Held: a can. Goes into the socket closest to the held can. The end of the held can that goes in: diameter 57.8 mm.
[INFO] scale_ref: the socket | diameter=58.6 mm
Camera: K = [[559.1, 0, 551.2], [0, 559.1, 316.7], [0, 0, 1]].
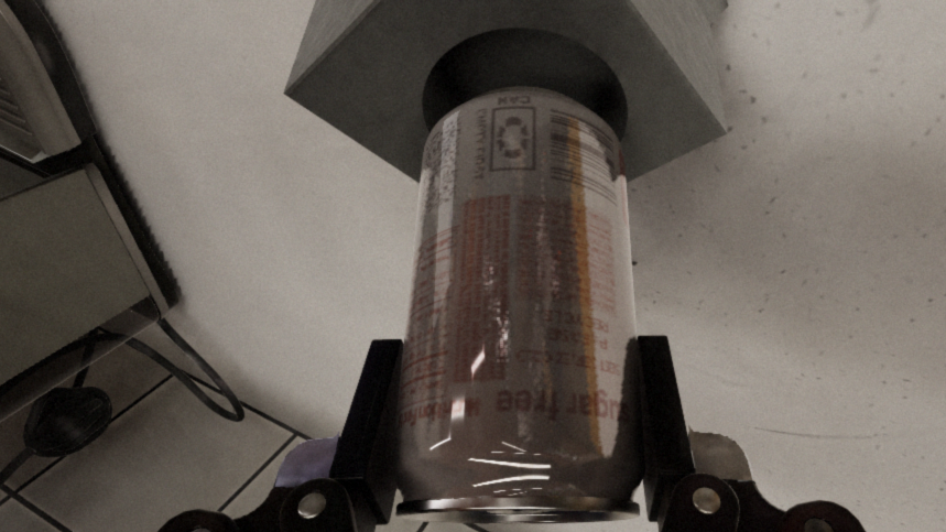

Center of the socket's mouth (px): (525, 120)
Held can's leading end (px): (524, 144)
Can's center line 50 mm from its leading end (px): (522, 297)
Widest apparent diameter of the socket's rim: 206 px
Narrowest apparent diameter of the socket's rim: 159 px
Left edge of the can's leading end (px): (444, 140)
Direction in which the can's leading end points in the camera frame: [-0.01, -0.92, 0.39]
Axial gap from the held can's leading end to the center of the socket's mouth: 2.6 mm
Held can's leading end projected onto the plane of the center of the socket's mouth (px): (525, 138)

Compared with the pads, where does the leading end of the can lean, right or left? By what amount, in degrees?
0 degrees

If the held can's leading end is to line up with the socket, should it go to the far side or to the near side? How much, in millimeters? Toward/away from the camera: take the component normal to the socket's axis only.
Near side, 6.7 mm

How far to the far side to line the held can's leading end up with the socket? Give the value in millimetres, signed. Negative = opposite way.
-6.7

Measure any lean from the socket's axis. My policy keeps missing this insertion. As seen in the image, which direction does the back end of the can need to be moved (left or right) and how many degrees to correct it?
Left, 2 degrees

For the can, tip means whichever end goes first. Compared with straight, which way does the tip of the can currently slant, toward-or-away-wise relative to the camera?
Toward the camera

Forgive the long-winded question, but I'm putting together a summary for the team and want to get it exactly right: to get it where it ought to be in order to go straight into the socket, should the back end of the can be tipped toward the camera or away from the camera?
Toward
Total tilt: 5 degrees
